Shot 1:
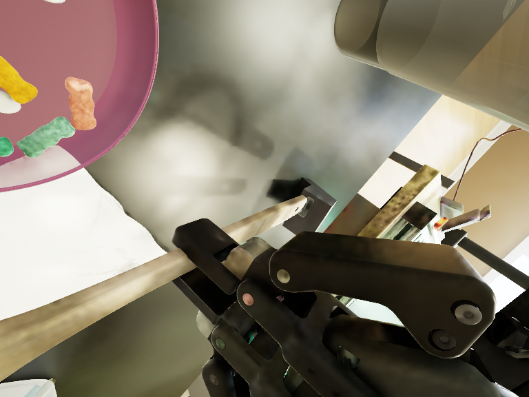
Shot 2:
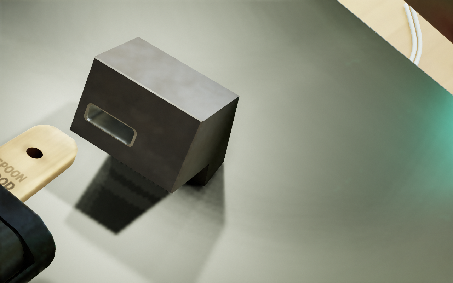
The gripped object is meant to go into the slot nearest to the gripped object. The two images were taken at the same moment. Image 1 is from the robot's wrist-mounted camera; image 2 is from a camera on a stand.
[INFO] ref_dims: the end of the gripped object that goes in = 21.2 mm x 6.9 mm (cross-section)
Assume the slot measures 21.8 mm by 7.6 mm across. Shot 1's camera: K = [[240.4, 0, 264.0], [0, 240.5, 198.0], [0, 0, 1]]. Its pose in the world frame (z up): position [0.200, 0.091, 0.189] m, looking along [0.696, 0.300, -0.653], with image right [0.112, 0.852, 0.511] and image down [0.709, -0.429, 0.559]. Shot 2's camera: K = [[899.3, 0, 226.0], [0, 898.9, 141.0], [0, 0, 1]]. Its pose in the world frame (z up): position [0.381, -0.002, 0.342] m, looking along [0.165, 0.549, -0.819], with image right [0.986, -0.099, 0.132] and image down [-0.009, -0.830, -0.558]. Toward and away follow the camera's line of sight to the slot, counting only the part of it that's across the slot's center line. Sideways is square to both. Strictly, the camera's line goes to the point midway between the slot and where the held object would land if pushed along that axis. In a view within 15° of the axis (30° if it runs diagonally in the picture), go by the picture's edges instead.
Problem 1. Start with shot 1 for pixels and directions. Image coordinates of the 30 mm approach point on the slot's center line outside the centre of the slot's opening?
(298, 213)
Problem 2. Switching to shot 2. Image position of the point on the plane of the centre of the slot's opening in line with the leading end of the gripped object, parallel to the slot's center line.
(92, 122)
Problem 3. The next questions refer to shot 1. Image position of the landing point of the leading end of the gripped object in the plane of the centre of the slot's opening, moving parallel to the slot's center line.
(306, 199)
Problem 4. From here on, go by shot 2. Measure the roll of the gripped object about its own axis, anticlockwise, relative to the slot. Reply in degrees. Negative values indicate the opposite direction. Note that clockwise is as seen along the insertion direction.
-3
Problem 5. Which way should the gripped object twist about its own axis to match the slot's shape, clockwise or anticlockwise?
anticlockwise
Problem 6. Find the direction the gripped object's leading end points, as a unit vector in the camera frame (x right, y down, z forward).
[0.41, -0.38, 0.83]
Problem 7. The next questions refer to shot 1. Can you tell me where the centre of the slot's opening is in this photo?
(305, 207)
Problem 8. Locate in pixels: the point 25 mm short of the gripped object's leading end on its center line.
(292, 208)
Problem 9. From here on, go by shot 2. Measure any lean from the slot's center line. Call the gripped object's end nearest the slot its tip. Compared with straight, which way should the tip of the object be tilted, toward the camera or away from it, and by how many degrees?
Away from the camera, 2°
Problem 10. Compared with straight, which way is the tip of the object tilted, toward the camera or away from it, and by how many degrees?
Toward the camera, 2°
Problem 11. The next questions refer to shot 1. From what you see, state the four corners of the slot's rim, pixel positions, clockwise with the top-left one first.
(308, 197), (314, 201), (303, 217), (298, 213)
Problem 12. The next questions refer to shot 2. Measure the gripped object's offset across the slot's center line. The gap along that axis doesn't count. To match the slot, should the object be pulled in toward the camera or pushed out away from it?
Pulled in
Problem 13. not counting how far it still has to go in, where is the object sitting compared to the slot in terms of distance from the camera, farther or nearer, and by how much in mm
farther, 7 mm
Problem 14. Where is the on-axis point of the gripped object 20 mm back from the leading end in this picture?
(32, 159)
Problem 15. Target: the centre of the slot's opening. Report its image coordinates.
(110, 124)
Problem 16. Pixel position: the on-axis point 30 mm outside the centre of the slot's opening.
(68, 149)
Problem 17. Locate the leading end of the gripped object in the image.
(63, 138)
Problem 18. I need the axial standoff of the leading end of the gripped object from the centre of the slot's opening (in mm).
20
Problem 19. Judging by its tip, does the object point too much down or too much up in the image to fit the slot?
up
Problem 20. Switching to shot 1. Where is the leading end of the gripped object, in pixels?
(301, 203)
